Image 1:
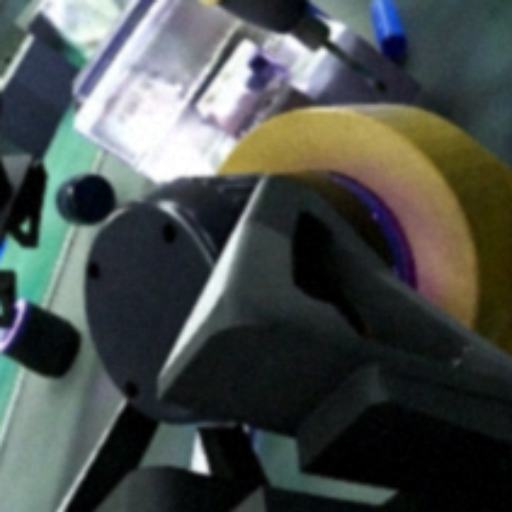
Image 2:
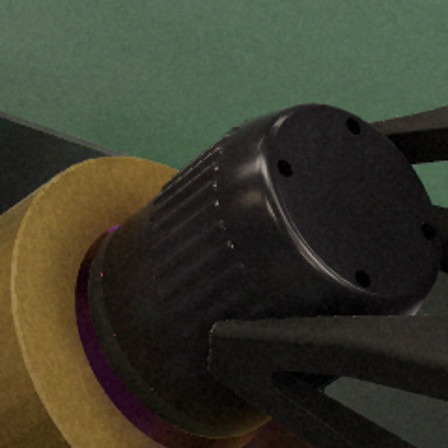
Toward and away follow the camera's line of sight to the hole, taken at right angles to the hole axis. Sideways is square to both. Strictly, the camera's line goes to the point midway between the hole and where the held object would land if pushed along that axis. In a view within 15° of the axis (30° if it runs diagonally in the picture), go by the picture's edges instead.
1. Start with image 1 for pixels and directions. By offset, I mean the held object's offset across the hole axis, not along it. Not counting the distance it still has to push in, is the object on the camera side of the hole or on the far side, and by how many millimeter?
On the camera side, 1.2 mm.
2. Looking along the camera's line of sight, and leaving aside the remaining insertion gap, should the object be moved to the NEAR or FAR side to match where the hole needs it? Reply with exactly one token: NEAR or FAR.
FAR
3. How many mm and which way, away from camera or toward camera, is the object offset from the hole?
1.2 mm toward the camera.
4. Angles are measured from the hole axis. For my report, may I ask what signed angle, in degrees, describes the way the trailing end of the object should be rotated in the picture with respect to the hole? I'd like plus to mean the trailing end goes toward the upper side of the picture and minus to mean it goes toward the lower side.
-3°
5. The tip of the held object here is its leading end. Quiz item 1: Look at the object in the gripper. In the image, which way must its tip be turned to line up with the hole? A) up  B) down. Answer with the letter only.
A
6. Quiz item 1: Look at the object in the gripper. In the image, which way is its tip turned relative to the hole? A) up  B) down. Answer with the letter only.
B
